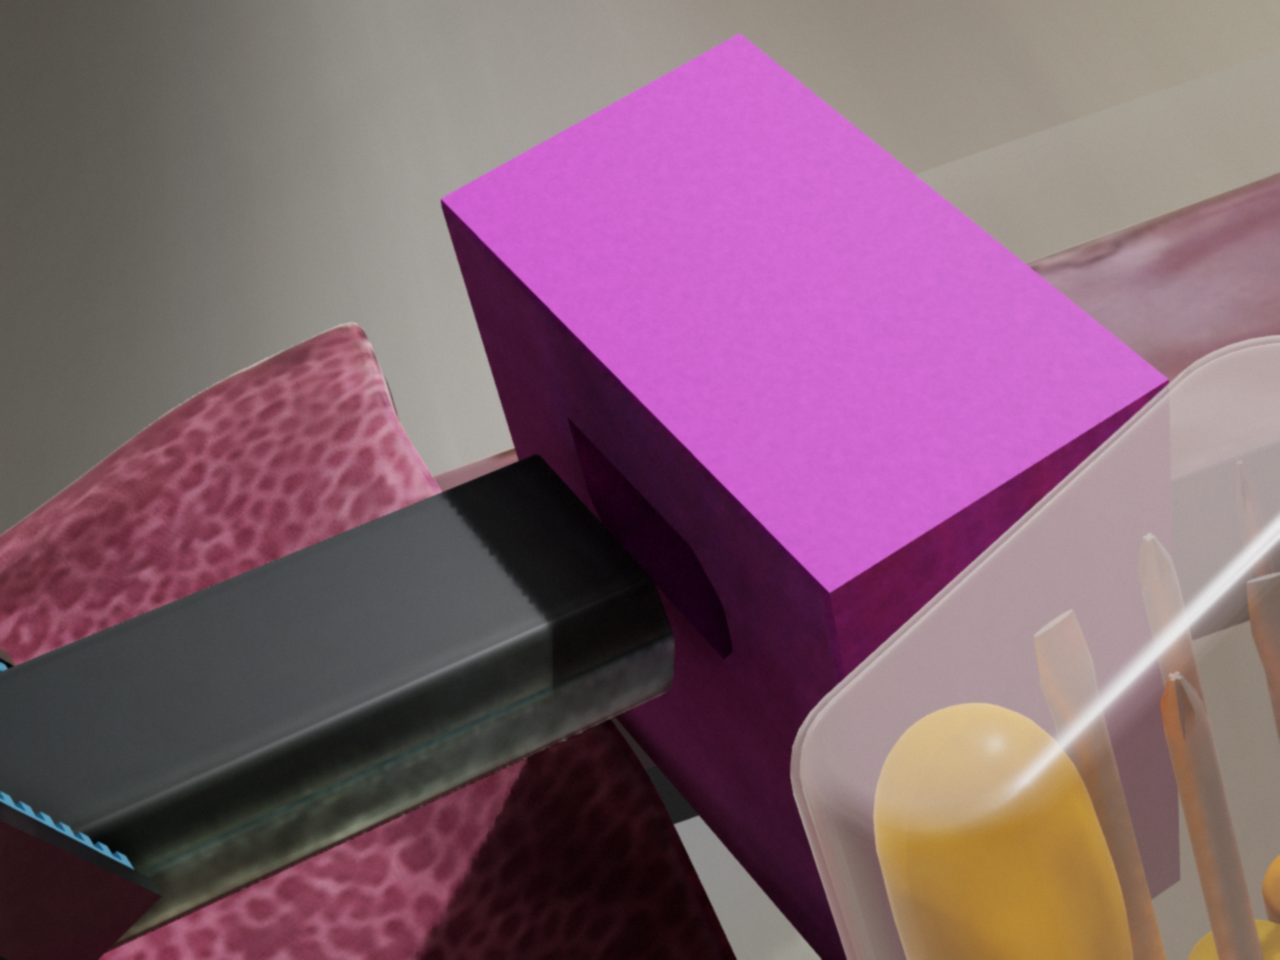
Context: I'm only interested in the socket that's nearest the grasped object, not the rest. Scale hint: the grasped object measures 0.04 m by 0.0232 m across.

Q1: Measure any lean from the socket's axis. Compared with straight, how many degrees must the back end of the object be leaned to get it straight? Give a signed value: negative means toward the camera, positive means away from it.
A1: +9°
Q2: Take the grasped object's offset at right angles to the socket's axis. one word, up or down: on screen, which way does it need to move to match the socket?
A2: up
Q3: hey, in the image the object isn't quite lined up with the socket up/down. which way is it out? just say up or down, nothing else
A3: down
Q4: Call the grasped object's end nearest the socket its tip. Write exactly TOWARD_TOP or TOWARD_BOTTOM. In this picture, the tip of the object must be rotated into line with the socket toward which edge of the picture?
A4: TOWARD_TOP
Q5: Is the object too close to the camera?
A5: No.
